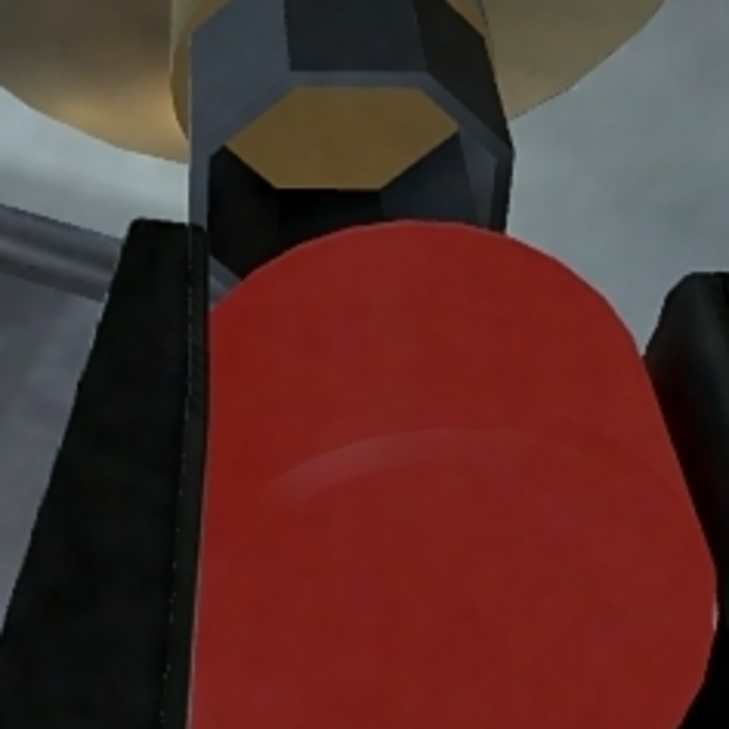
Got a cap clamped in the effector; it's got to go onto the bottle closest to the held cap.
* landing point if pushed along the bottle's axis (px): (373, 205)
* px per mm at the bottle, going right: 13.0
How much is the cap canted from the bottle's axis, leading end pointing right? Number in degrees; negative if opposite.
0.0
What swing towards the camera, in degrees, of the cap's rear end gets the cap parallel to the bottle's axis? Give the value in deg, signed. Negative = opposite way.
-4.2
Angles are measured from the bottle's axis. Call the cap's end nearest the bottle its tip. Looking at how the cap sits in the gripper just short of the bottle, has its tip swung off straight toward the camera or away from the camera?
Its tip has swung 4.2° away from the camera.
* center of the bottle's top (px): (350, 206)
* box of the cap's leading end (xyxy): [168, 211, 640, 590]
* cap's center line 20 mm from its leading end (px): (441, 655)
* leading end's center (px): (404, 410)
